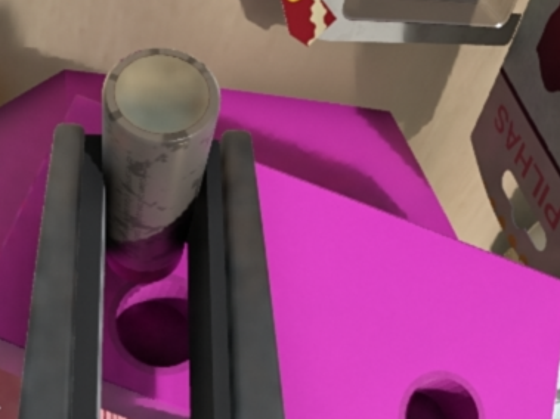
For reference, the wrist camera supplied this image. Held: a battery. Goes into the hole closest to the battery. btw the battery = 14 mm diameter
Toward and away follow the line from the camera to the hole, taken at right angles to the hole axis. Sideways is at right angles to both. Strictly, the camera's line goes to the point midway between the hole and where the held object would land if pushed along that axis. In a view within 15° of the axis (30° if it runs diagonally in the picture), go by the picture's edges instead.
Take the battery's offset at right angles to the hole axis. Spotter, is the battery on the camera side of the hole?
No

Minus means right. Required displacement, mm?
-8.4 mm

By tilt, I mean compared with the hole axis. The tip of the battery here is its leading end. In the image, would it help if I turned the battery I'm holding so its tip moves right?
No

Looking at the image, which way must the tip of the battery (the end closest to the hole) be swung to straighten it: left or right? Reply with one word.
left
